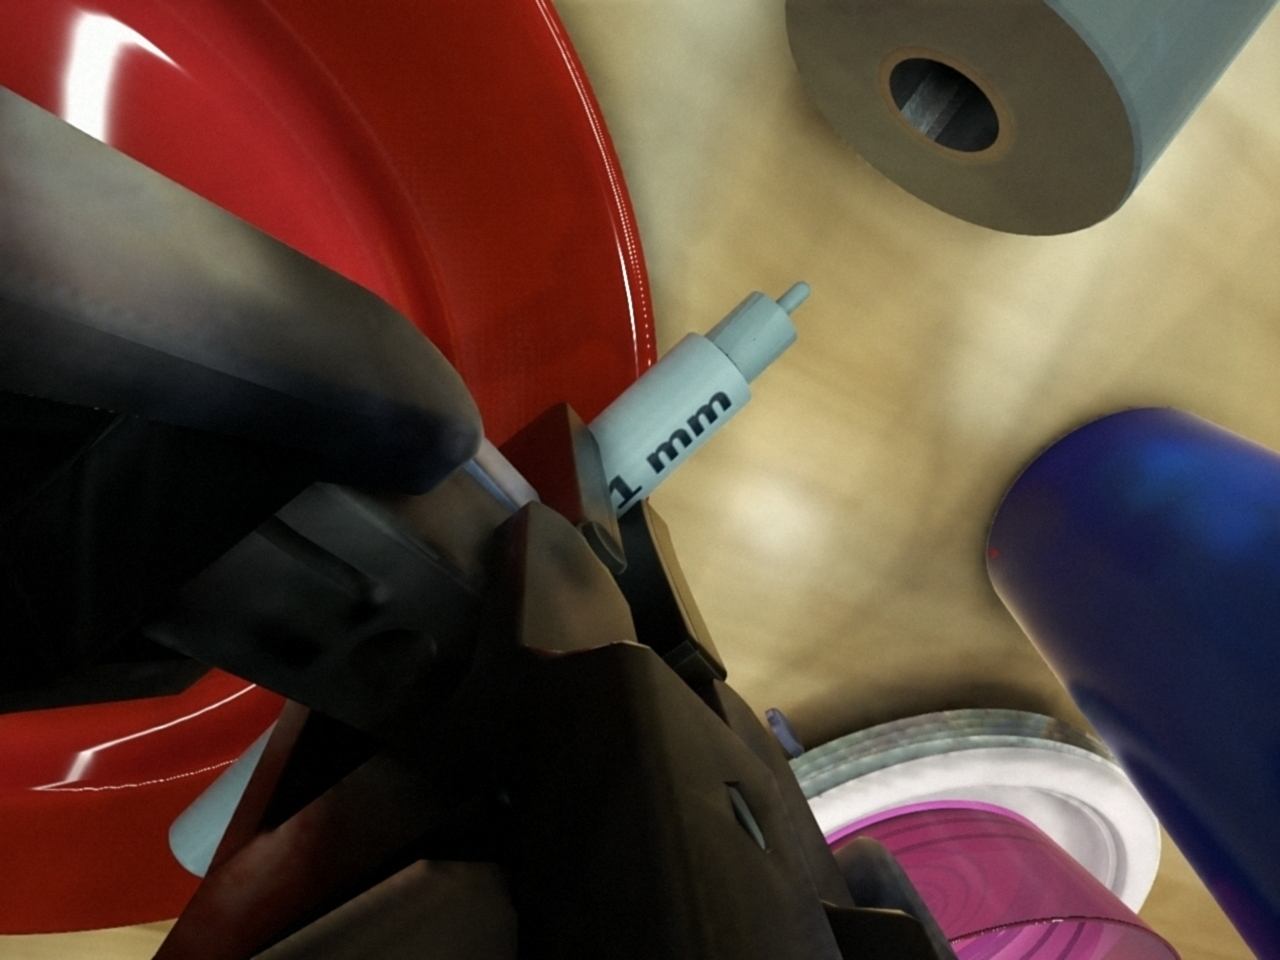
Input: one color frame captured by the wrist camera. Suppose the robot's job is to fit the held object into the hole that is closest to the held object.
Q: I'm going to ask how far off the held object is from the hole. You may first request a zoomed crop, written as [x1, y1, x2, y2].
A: [420, 0, 1180, 760]
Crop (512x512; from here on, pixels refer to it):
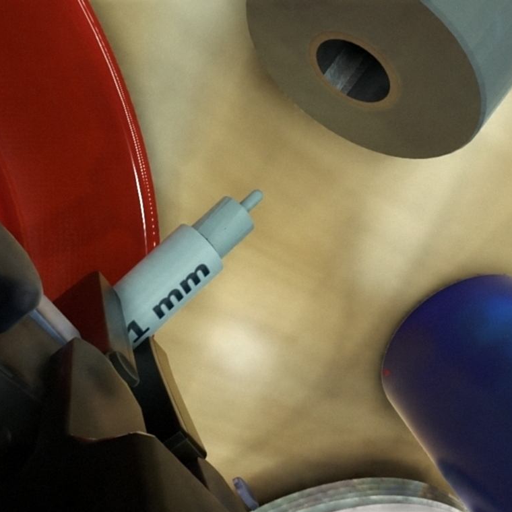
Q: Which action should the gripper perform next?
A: Swing the held object's tail end 10° right and 7° away from the camera, pivoting on its leading end. Shift the held object 5.8 mm towards the camera. Then slide it straight in.
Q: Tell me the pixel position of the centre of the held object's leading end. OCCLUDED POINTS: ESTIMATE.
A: (261,191)
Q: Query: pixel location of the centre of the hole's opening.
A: (352,72)
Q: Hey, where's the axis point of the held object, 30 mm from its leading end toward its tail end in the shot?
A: (151,293)
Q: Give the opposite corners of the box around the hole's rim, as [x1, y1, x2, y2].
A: [316, 39, 390, 102]
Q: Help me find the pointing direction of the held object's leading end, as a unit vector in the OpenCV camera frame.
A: [0.73, -0.68, 0.11]
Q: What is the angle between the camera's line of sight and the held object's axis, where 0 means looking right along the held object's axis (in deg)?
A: 66°
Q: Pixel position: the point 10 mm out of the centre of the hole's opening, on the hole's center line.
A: (319,115)
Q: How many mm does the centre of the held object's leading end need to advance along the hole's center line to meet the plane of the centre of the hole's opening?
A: 26.2 mm
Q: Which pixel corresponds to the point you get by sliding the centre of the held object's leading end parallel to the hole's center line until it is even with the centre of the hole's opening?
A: (341,85)
